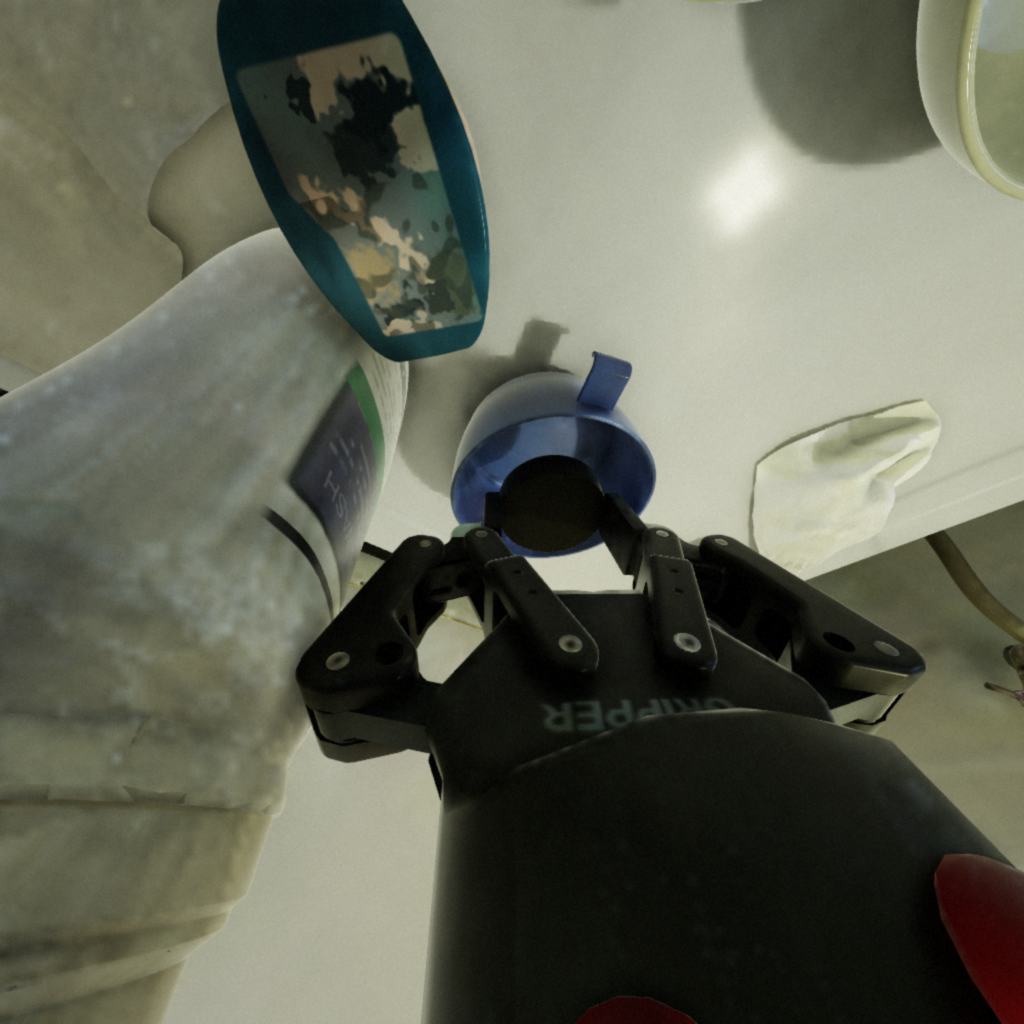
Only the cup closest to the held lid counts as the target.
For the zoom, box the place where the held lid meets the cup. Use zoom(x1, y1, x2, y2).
zoom(350, 230, 810, 690)
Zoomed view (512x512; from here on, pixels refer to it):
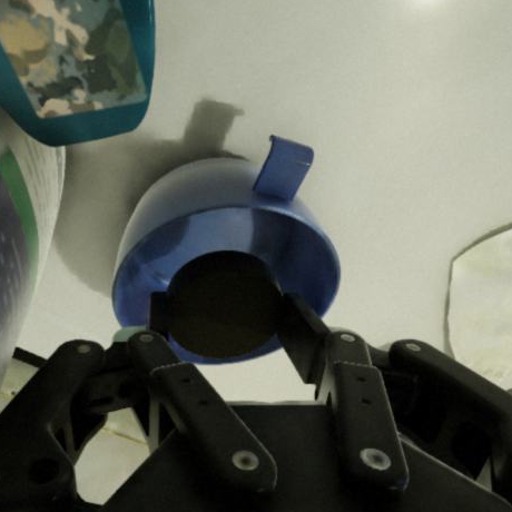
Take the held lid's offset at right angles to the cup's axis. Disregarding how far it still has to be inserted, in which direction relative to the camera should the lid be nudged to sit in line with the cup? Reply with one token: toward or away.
away
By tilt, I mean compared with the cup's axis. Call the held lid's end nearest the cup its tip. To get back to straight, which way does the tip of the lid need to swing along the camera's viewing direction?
Toward the camera
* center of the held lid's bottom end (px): (221, 297)
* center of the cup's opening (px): (225, 301)
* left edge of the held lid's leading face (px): (167, 307)
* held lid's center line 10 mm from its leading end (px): (224, 312)
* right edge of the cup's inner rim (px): (336, 282)
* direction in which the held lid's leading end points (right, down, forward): [-0.04, -0.67, 0.74]
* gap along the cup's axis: 7.2 mm
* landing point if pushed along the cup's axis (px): (219, 286)
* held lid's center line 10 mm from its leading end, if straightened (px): (224, 314)
